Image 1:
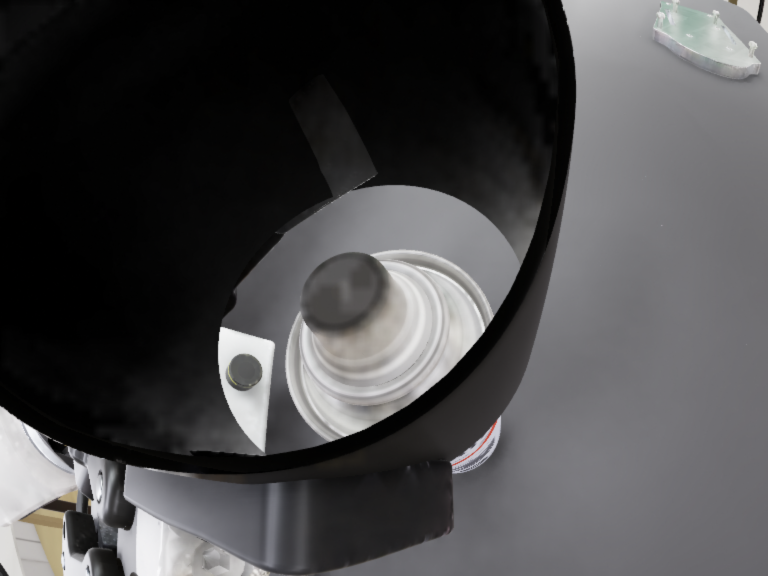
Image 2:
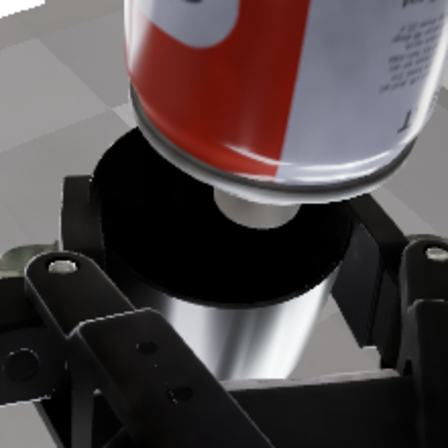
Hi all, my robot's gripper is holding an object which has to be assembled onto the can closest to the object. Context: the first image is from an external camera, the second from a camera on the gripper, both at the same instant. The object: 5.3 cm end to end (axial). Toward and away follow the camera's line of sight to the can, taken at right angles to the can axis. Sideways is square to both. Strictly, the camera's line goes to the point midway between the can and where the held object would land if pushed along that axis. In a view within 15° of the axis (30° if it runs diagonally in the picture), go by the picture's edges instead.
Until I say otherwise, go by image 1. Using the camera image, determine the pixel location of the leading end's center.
(354, 307)
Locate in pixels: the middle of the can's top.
(340, 289)
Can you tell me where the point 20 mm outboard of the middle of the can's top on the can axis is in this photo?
(280, 212)
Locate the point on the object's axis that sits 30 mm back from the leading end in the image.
(246, 154)
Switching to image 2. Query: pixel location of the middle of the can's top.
(256, 199)
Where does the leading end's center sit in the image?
(223, 197)
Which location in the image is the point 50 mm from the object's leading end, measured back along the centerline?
(194, 339)
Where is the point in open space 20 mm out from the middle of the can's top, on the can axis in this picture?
(242, 268)
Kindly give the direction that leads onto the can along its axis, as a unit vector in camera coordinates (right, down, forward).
[-0.03, -0.75, -0.66]
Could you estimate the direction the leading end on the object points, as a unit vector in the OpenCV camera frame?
[-0.03, -0.72, -0.69]
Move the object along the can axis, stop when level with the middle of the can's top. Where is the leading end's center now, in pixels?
(224, 186)
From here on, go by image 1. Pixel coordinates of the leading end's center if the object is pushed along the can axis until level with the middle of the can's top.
(361, 315)
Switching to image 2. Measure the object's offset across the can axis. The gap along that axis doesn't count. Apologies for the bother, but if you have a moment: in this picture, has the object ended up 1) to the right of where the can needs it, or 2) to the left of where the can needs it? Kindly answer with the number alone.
2
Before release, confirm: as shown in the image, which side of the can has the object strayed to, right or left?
Left
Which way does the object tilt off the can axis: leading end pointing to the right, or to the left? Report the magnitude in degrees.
Right, 1°
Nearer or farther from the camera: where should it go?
nearer
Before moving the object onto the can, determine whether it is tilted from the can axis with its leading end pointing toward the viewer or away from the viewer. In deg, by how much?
Toward, 2°
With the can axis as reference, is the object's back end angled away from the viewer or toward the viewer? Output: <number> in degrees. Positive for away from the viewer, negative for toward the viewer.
2
